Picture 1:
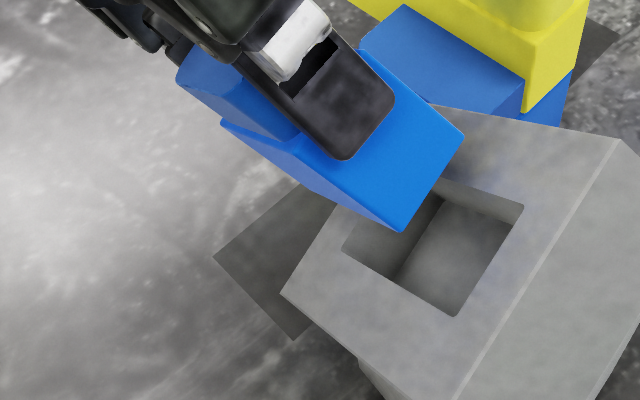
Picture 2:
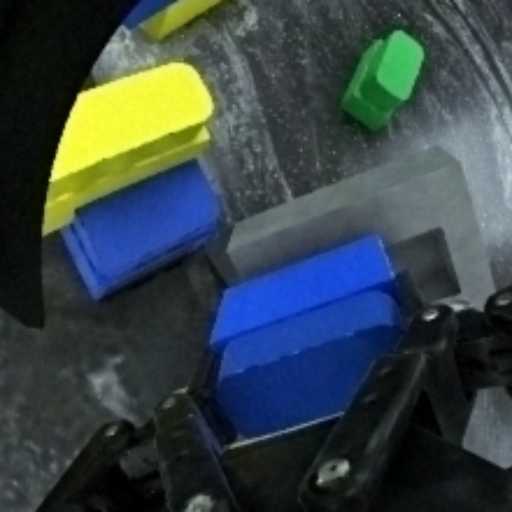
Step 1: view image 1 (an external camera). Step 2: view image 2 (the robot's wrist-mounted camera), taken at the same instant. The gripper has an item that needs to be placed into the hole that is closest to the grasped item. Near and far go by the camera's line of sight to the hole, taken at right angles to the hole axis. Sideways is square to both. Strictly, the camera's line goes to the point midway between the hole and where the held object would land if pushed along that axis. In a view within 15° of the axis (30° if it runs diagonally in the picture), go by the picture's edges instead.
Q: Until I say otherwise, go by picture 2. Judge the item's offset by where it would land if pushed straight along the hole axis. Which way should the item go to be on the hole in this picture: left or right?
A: right
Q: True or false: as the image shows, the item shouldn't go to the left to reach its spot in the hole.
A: True
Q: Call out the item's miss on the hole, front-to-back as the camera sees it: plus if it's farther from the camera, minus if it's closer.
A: -7 mm
